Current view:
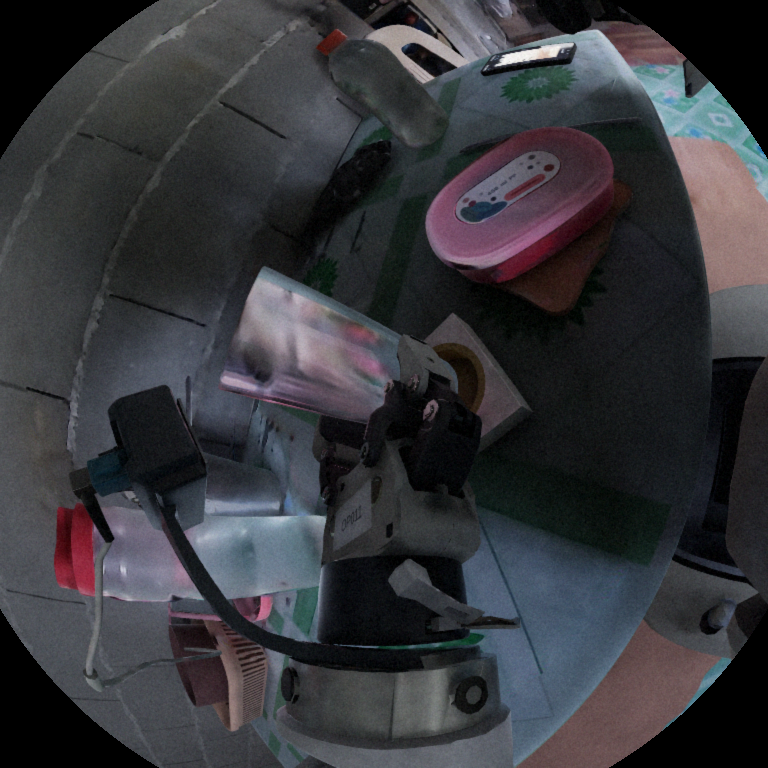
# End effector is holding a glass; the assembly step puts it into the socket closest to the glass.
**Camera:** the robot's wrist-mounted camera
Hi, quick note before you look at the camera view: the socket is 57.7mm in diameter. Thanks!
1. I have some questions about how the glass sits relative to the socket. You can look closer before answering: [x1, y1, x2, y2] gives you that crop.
[130, 200, 550, 620]
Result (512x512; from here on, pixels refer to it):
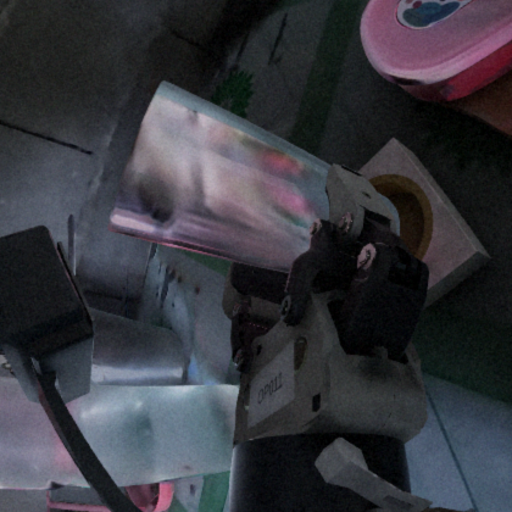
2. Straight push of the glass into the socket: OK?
No. Swing the glass's rear end 18° towards the camera, pivoting on its leading end. Shift the glass 9 mm up in the image and 4 mm away from the camera. Then guide it straight in.
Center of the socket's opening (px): (380, 228)
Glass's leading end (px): (369, 241)
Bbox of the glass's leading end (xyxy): [341, 198, 401, 285]
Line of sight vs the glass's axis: 53°
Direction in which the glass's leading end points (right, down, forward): [0.84, 0.30, 0.46]
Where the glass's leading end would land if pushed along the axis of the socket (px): (380, 244)
